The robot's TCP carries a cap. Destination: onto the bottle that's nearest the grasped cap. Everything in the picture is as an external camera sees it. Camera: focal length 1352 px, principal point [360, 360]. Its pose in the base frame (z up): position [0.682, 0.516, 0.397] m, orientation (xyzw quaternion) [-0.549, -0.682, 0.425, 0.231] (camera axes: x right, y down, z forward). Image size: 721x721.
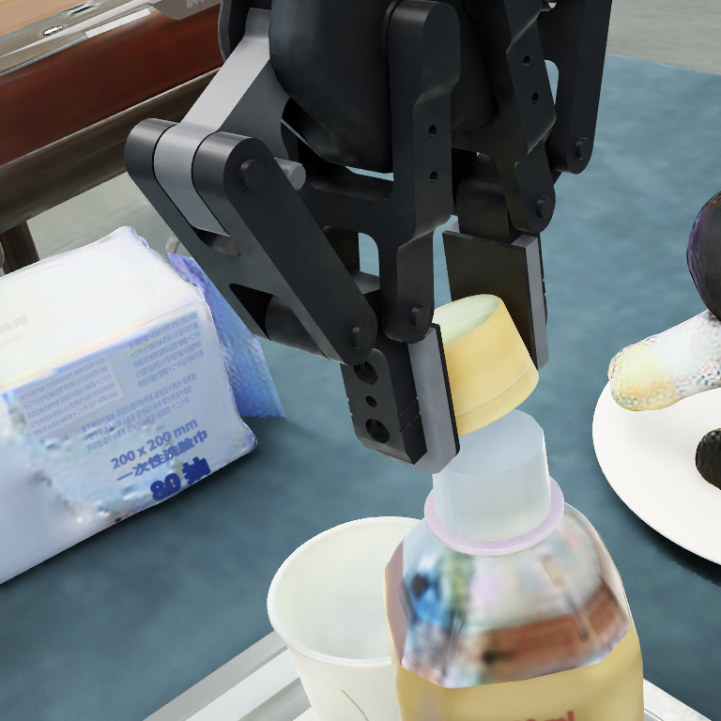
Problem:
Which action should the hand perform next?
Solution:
Tilt the cap's top 18 deg to the right and 14 deg nearer to the camera, pivoting on its leading end. Move the cap 0.0014 m to the right and 0.0017 m nearer to the camera. Then push it straight on.

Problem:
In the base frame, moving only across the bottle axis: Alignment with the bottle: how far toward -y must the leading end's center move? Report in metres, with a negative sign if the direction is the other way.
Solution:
-0.0018

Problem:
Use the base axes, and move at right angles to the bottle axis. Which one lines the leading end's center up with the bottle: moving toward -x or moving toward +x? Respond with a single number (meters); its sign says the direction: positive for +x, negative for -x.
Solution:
+0.0012

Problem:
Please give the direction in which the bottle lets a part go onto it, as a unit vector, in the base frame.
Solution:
[0.00, 0.00, -1.00]

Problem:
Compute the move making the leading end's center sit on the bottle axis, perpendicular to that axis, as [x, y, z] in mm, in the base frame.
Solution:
[1.2, 1.8, 0.0]
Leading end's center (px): [476, 404]
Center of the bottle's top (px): [486, 439]
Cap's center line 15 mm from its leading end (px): [448, 349]
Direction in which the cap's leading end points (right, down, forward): [0.45, 0.85, 0.27]
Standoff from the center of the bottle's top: 0.0094 m
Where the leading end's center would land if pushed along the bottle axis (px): [480, 436]
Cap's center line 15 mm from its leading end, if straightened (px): [469, 350]
